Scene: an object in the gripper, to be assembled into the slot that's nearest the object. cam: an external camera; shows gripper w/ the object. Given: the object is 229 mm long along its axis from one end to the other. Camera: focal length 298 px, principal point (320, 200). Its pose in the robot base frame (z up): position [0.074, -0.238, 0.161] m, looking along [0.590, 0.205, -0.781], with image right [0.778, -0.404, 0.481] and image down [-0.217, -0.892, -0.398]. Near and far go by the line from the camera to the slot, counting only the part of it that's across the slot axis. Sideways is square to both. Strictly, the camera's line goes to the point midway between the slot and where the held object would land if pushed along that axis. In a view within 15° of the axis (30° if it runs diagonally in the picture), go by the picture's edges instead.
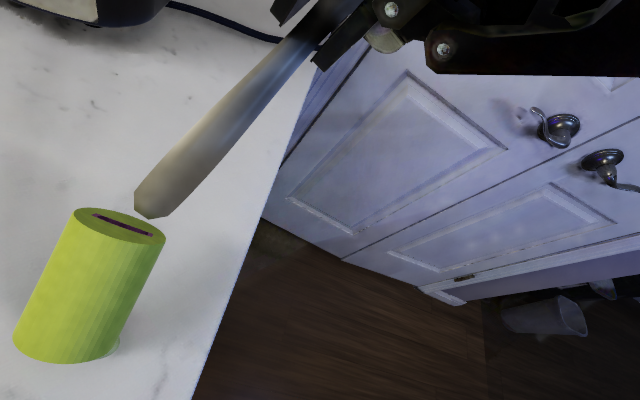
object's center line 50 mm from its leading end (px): (223, 125)
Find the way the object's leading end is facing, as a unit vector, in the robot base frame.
[-0.70, -0.39, -0.60]
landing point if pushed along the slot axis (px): (134, 229)
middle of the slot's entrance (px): (123, 225)
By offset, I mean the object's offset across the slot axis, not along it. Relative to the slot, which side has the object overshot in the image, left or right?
Right
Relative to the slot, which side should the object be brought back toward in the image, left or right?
Left
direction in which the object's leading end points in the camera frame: [-0.67, 0.74, -0.02]
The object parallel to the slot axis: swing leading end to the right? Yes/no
yes
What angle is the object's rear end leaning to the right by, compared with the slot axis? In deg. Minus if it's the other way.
15
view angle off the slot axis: 72°
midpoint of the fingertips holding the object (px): (311, 30)
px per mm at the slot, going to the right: 2.8
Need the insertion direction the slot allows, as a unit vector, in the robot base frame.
[-0.54, -0.62, -0.57]
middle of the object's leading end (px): (141, 214)
